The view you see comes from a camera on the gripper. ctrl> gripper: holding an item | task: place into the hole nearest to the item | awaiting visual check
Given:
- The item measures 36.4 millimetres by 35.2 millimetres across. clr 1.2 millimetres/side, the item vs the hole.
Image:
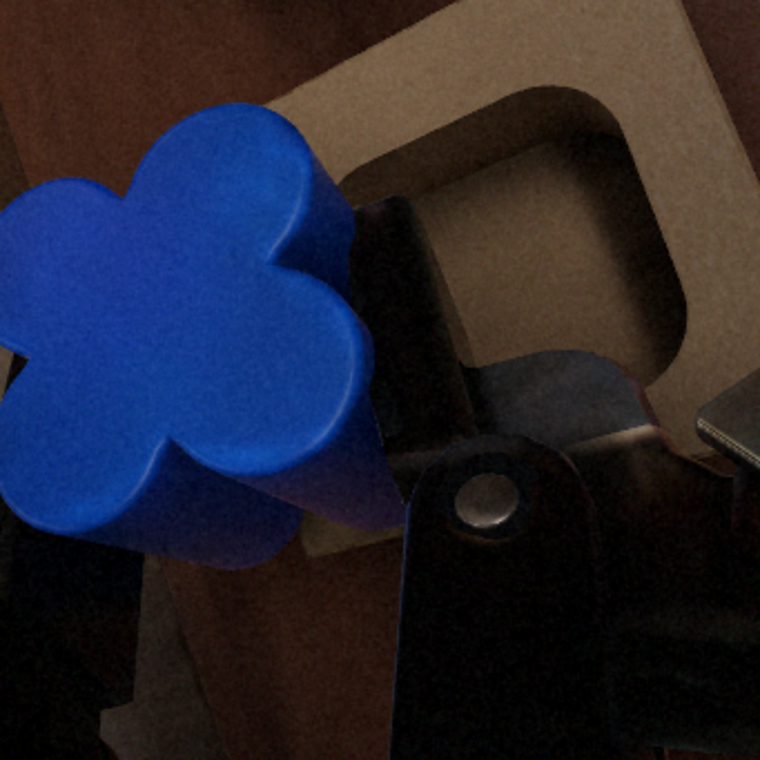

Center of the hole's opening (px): (482, 273)
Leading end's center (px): (287, 409)
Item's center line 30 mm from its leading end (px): (188, 342)
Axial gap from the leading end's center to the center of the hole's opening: 6.8 mm
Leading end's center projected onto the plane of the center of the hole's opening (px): (310, 408)
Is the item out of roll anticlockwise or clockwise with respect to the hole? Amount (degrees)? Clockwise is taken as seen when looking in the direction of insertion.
Anticlockwise, 1°
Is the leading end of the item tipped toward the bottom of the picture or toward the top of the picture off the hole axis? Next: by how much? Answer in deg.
Down, 14°
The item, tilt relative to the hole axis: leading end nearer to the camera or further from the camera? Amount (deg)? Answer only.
Further, 5°
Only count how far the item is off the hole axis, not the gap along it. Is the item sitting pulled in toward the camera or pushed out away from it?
Pushed out away from the camera, 20.0 mm.
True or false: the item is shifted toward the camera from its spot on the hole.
False
